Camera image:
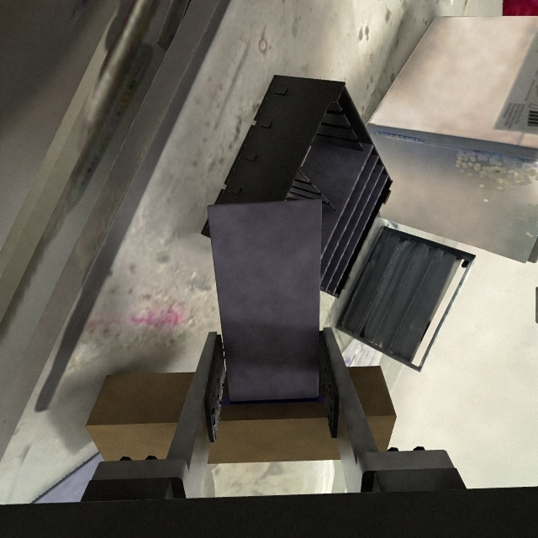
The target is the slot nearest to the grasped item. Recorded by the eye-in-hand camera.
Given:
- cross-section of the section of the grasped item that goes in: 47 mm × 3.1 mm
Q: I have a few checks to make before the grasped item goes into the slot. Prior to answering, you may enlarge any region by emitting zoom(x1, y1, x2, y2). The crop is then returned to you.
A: zoom(110, 130, 410, 430)
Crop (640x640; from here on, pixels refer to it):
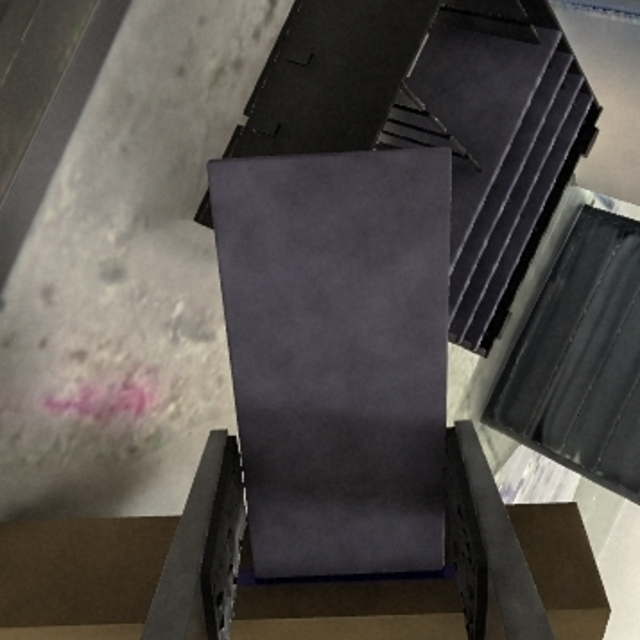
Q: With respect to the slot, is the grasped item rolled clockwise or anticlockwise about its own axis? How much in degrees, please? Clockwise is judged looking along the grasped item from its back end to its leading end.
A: anticlockwise, 1 degree
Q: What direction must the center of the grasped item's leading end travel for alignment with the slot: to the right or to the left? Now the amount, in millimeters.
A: 0.0 mm
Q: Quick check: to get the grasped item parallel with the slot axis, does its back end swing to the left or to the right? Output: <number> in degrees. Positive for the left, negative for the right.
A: 0
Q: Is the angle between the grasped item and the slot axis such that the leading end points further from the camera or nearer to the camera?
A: nearer
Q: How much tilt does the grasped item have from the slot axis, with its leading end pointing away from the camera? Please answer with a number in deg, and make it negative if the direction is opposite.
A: -10
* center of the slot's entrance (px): (349, 573)
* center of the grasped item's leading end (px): (349, 571)
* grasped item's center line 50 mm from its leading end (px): (341, 403)
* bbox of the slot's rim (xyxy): [253, 564, 445, 584]
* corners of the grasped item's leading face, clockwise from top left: (256, 572), (441, 563), (443, 571), (256, 580)
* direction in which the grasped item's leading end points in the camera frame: [0.04, 0.90, 0.43]
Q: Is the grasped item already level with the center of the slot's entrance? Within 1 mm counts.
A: yes
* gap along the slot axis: 0.8 mm
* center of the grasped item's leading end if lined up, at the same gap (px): (349, 571)
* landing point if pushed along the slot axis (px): (349, 573)
